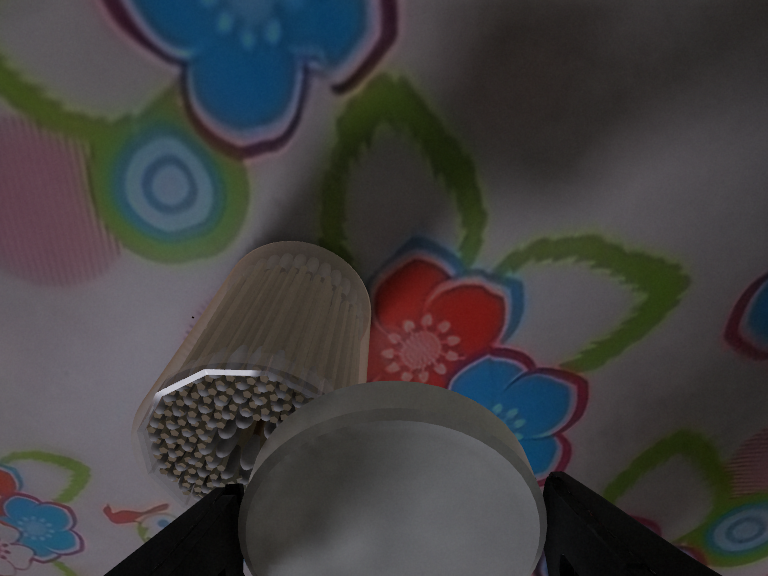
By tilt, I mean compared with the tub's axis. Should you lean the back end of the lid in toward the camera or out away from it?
away
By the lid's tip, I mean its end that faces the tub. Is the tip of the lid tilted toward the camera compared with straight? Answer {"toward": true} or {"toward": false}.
{"toward": false}
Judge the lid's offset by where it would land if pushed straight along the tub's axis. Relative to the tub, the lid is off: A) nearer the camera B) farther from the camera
A
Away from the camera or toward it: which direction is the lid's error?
Toward the camera.
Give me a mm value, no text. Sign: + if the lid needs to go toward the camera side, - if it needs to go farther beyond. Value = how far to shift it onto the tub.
-12.8
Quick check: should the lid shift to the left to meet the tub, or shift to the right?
It should shift to the left.
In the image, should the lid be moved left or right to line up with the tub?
Left
